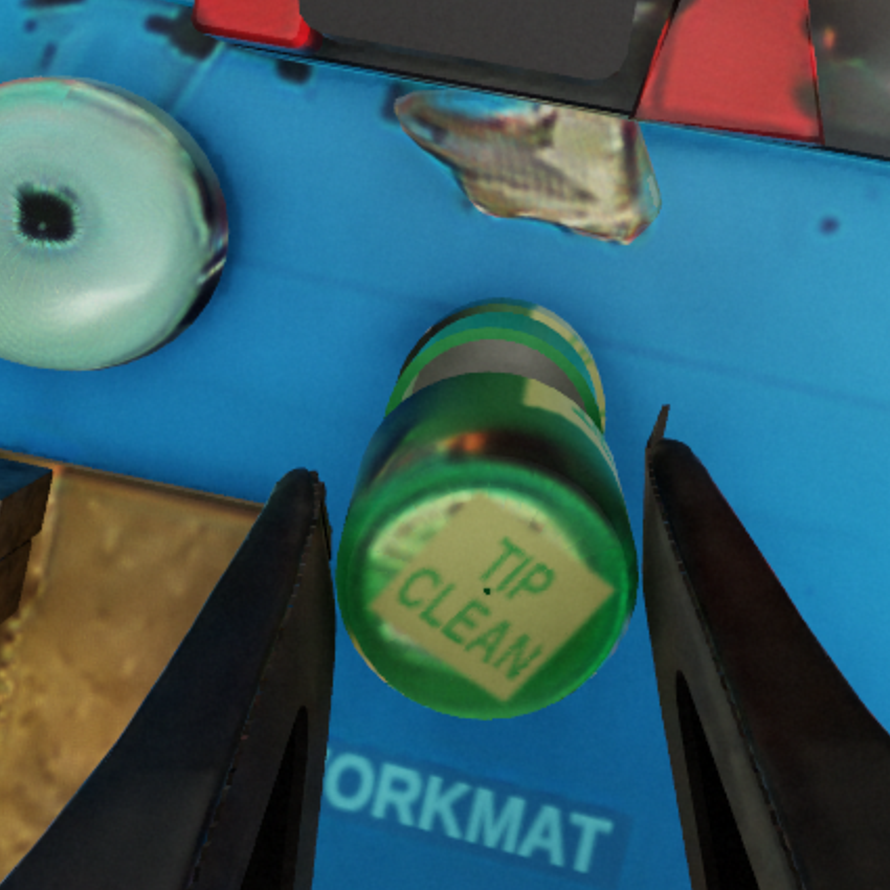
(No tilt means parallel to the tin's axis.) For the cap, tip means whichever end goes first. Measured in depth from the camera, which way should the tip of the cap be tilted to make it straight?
Away from the camera
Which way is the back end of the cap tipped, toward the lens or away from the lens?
Away from the lens
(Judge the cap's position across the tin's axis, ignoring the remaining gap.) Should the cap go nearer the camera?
Yes
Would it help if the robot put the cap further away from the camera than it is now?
No
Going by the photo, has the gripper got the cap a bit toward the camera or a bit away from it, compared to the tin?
A bit away from the camera, 5.1 mm.
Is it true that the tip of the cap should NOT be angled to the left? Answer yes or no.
yes
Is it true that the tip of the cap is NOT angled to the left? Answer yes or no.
no
